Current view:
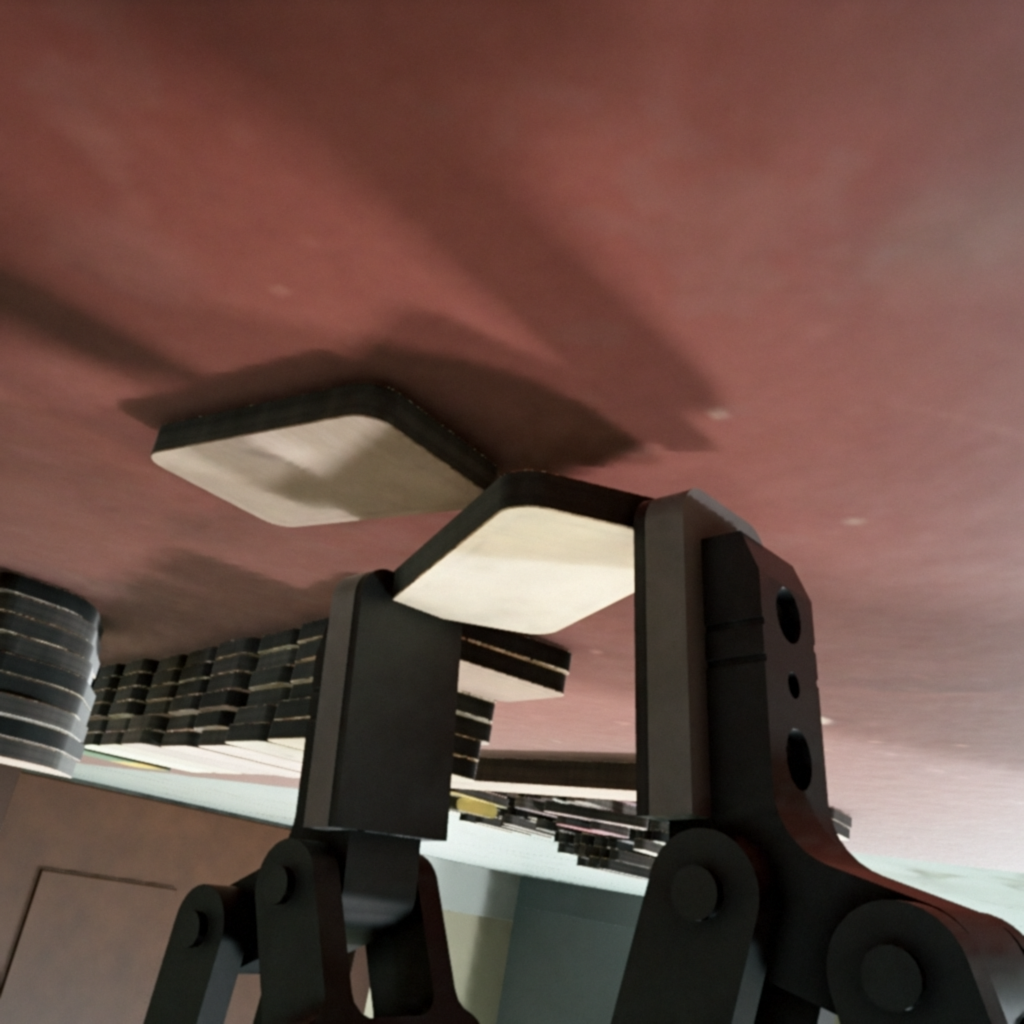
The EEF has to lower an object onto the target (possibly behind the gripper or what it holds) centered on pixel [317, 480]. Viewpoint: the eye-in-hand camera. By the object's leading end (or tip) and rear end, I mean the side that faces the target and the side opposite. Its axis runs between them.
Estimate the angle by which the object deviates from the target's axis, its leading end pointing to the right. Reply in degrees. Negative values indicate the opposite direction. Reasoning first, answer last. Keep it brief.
Leading end at (533, 549)
10 mm back along its center line: (531, 617)
If it were straight, that would be at (521, 616)
The difference has a component of 8.9 px to the right
At about 7.22 px/mm, that's 8.9 / 7.22 = 1.2 mm
Its rear end leans asin(1.2 / 10) = 7° that way, so its leading end points to the left
Answer: -7
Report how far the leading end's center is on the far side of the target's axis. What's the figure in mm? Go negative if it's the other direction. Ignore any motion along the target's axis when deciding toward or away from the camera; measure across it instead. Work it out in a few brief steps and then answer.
Leading end at (533, 549), target at (317, 480)
Gap along the axis ≈ 5.0 mm
Pushed straight on, it lands at (539, 516)
Its miss has a component of 13.3 px nearer to the camera
Scale that way ≈ 2.49 px/mm
Offset = 13.3 / 2.49 = 5.3 mm
Answer: -5.3
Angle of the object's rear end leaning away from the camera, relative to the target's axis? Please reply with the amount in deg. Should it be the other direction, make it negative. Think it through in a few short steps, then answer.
If it were straight, the object would be seen about 71° from end-on
It's seen about 69° from end-on
Its rear end leans 71 - 69 = 2° nearer to the camera, so its leading end points further from the camera
Answer: -2
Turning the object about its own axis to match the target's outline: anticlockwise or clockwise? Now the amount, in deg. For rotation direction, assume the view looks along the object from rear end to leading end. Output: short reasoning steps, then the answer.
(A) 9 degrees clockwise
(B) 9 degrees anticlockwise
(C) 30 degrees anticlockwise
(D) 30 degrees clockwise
Across its leading end, its midline runs from (439, 529) to (621, 567)
Matched to the target, that would run from (473, 514) to (585, 579)
So it's rolled about 30° anticlockwise
Answer: D
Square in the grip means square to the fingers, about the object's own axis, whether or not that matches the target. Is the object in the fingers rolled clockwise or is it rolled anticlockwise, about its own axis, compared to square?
Anticlockwise
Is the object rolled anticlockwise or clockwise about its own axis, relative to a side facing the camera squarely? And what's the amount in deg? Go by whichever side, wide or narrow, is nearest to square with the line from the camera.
25 degrees clockwise
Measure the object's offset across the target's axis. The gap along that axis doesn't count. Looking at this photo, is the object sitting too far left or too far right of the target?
It's sitting too far right.
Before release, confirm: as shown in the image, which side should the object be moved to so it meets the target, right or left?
Left
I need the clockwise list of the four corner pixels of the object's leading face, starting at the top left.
(384, 578), (514, 462), (718, 513), (547, 608)
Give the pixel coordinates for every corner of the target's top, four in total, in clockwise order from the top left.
(136, 455), (370, 410), (507, 506), (279, 529)
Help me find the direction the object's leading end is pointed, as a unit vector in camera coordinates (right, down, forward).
[0.05, -0.92, 0.39]
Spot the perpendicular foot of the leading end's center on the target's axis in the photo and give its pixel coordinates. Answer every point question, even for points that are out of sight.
(308, 512)
